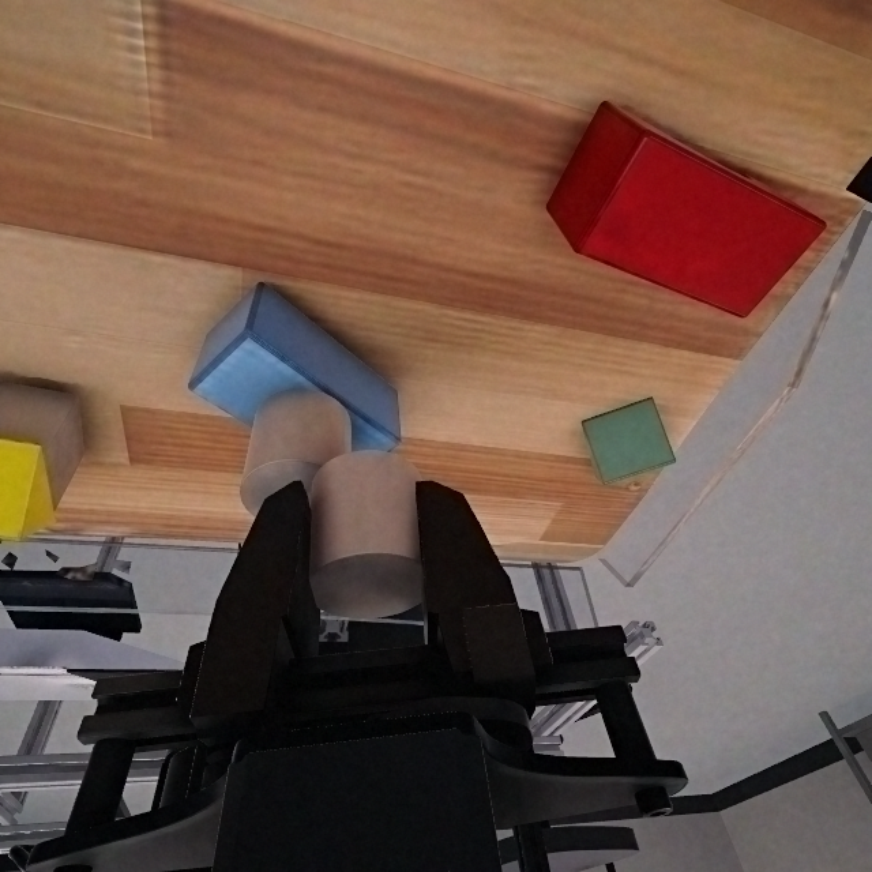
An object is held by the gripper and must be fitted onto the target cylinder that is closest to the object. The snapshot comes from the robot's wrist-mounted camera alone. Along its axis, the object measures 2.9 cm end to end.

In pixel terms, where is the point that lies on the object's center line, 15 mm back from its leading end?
(369, 534)
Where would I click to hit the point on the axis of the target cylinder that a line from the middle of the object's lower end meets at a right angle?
(295, 505)
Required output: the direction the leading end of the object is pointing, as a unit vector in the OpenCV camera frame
[-0.11, -0.70, 0.70]
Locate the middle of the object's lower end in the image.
(367, 486)
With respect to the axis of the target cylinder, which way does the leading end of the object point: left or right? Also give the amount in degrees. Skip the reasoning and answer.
0°
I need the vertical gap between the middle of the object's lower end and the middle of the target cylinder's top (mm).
2.4
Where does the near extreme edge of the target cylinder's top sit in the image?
(295, 460)
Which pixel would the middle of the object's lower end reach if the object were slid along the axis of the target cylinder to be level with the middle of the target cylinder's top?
(367, 479)
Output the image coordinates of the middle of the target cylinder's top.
(296, 498)
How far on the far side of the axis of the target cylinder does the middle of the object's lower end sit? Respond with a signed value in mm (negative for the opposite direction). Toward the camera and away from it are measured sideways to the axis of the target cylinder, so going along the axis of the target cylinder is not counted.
-7.9
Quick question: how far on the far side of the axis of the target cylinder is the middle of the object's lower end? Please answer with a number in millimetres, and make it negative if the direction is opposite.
-7.9
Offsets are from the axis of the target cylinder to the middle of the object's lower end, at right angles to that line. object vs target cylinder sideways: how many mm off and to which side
18.4 mm, right
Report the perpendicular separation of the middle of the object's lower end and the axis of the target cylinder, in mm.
20.0
